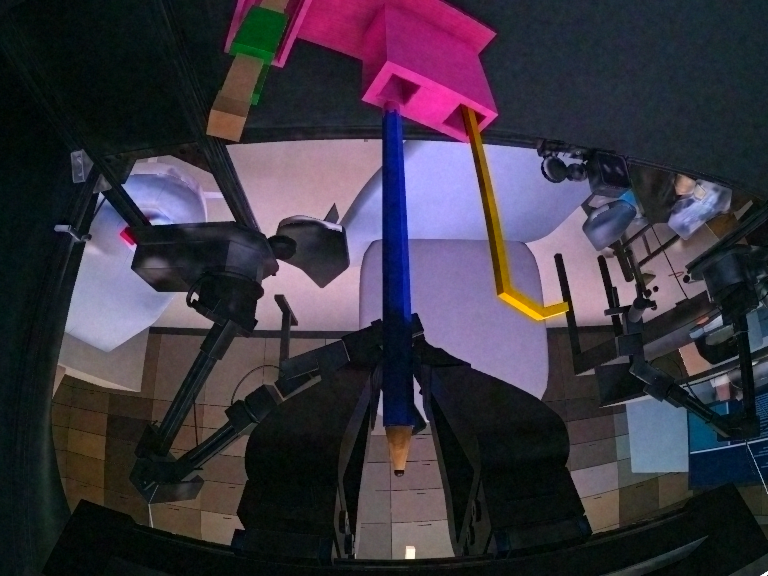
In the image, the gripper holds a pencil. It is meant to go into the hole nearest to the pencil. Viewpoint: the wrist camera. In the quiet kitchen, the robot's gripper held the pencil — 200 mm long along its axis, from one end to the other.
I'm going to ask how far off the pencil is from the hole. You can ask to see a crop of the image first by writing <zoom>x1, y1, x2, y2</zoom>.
<zoom>350, 50, 450, 150</zoom>
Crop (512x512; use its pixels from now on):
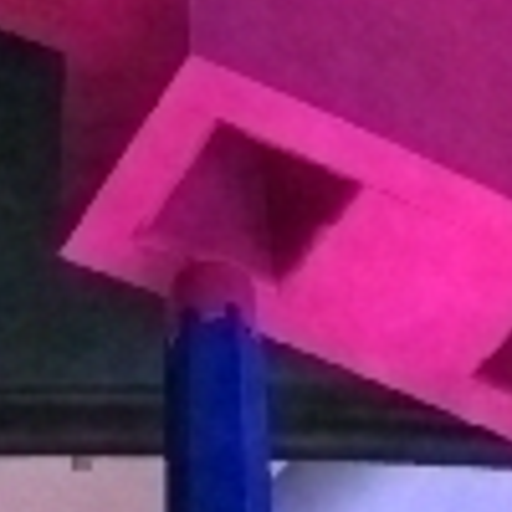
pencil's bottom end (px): (212, 290)
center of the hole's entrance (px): (247, 209)
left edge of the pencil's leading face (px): (168, 293)
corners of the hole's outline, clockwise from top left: (214, 120), (361, 184), (277, 293), (134, 236)
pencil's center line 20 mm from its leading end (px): (215, 386)
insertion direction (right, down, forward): [-0.02, -0.92, 0.40]
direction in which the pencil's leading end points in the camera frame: [0.00, -0.88, 0.48]
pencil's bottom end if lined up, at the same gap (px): (249, 242)
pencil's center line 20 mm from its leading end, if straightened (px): (217, 399)
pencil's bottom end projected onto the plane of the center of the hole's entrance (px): (210, 257)
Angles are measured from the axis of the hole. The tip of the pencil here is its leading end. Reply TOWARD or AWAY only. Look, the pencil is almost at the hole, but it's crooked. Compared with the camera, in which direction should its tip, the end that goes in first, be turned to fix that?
TOWARD
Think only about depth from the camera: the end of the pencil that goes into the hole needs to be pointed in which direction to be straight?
Toward the camera
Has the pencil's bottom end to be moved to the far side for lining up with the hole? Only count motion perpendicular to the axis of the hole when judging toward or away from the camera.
no
